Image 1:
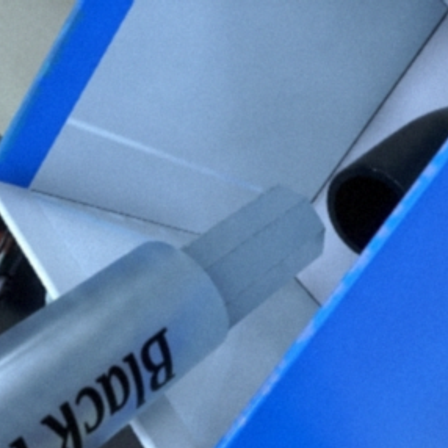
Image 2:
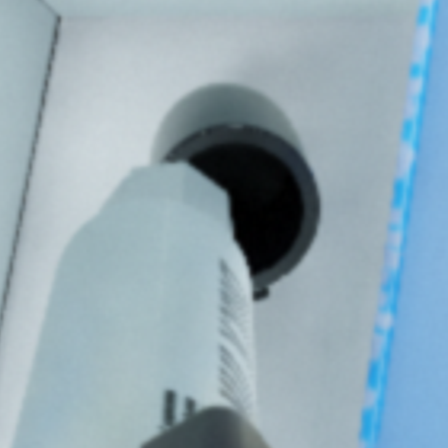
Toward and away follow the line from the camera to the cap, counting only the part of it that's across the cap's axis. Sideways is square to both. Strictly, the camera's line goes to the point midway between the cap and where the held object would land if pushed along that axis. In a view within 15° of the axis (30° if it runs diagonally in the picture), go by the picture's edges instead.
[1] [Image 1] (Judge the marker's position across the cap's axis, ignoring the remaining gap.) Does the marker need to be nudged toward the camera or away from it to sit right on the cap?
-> Toward it
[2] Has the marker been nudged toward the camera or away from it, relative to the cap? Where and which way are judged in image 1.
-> Away from it
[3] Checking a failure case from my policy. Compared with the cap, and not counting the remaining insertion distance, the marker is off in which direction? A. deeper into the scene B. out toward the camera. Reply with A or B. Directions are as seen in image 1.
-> A
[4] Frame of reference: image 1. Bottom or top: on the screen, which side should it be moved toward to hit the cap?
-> bottom
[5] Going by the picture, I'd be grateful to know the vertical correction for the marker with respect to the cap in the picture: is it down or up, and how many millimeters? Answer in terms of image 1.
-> Down, 8.6 mm
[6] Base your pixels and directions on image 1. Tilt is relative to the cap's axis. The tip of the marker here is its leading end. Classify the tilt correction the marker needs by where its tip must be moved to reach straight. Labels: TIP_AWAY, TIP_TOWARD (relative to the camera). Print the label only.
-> TIP_AWAY
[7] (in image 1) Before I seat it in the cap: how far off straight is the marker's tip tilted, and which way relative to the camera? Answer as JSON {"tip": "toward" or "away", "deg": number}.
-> {"tip": "toward", "deg": 3}
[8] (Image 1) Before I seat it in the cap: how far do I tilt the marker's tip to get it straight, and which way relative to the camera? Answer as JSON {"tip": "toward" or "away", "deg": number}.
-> {"tip": "away", "deg": 3}
